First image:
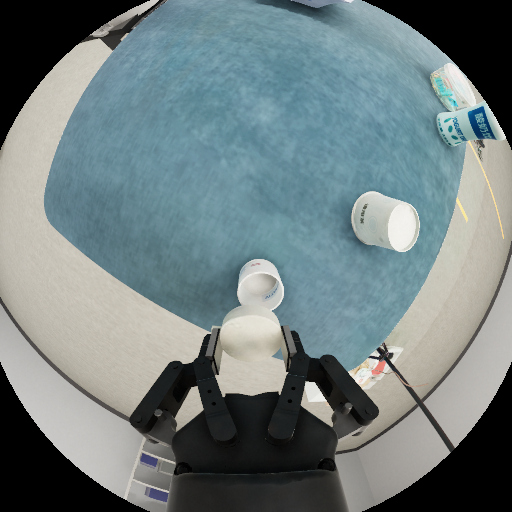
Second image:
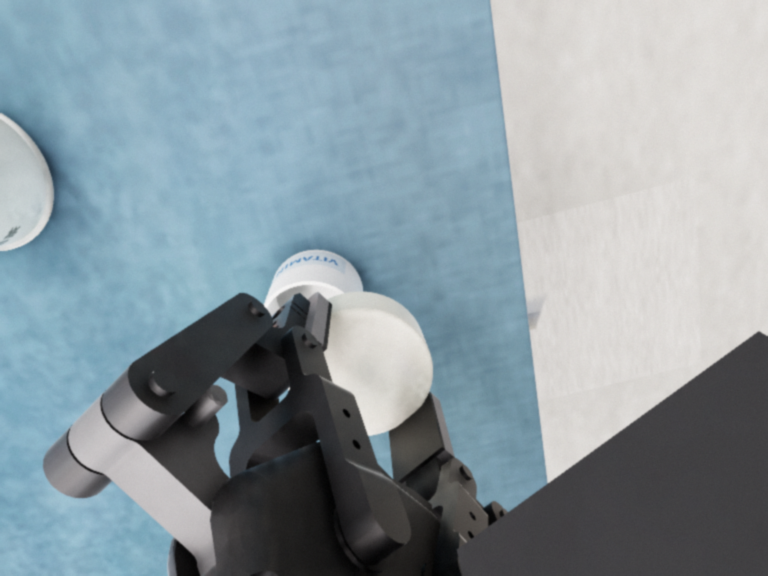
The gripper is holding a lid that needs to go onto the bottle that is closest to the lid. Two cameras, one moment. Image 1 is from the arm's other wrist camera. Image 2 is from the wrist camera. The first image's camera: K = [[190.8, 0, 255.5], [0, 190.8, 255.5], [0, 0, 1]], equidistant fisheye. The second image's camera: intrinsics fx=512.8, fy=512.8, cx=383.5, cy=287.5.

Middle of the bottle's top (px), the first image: (260, 293)
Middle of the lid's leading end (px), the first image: (250, 328)
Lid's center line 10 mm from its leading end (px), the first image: (251, 335)
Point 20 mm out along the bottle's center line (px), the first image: (262, 302)
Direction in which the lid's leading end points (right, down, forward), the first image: [-0.03, -0.28, 0.96]
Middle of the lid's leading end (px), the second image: (359, 352)
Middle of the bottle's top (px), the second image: (310, 329)
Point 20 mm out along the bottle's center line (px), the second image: (307, 350)
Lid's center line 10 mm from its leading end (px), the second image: (359, 364)
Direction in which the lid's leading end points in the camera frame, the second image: [-0.06, -0.37, 0.93]
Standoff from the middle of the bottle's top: 32.1 mm
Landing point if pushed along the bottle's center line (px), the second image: (359, 317)
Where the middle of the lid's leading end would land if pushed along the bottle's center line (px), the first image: (250, 310)
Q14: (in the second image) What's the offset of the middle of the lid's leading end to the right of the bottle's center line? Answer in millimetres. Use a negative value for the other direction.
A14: +21.6
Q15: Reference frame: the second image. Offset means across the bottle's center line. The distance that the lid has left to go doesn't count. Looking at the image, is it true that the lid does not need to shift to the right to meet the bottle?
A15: Yes
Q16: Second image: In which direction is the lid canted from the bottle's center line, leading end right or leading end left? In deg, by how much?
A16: 1° left
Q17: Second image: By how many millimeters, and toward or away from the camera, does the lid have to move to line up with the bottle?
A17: 8.2 mm away from the camera.
